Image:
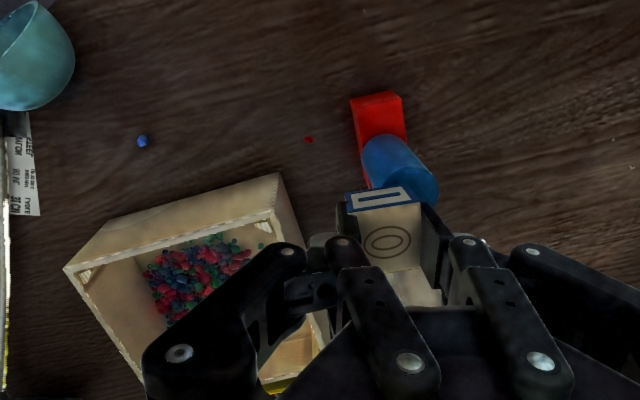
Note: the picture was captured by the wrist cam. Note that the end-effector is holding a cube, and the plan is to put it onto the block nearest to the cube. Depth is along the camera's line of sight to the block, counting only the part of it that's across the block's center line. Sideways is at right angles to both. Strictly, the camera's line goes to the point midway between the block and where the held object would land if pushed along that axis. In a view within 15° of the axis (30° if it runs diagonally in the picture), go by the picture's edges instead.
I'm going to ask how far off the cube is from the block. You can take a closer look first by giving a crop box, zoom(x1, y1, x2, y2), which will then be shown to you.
zoom(260, 120, 460, 320)
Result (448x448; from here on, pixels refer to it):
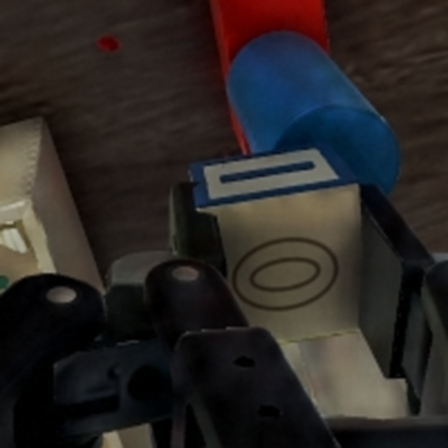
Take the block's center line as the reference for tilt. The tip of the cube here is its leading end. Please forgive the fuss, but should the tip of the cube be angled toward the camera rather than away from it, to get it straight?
Yes
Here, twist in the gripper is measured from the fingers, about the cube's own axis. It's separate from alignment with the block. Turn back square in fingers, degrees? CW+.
+9°
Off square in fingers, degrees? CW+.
-9°
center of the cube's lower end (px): (264, 219)
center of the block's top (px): (334, 170)
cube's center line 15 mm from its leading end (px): (276, 245)
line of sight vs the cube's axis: 22°
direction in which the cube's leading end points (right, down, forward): [-0.02, -0.30, 0.95]
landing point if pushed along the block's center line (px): (260, 210)
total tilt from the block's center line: 8°
